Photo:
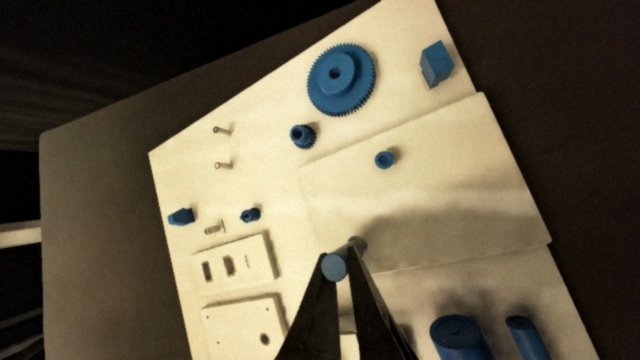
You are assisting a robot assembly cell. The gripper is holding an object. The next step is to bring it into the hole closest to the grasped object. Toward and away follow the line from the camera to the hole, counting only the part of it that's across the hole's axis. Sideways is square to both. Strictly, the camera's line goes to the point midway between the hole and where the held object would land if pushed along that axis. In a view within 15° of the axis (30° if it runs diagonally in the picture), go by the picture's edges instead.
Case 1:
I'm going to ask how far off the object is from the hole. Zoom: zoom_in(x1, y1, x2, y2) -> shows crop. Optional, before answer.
zoom_in(310, 200, 410, 300)
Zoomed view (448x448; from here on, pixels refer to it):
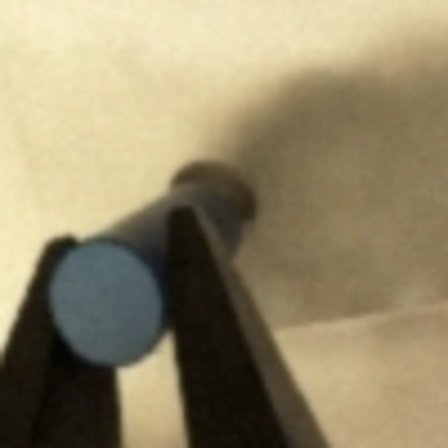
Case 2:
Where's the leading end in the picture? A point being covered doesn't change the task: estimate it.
[197, 228]
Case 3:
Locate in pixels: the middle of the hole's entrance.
[210, 205]
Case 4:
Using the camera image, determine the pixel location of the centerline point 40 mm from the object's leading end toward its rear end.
[127, 285]
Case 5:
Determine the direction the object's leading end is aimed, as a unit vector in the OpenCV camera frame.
[0.41, 0.14, 0.90]
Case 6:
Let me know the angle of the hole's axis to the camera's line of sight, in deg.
20.9°
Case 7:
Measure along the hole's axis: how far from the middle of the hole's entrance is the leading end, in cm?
0.44 cm
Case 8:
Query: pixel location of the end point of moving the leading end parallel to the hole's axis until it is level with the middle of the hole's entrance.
[202, 220]
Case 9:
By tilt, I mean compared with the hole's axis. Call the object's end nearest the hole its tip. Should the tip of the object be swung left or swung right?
It should be swung left.
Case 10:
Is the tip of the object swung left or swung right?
It's swung right.
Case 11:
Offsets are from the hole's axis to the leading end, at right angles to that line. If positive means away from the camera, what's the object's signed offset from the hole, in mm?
+3.3 mm
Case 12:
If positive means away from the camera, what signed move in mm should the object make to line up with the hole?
-3.3 mm
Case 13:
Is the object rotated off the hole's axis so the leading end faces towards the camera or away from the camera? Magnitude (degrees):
Away, 5.3°
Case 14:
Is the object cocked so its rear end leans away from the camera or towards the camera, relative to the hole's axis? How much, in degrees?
Towards, 5.3°
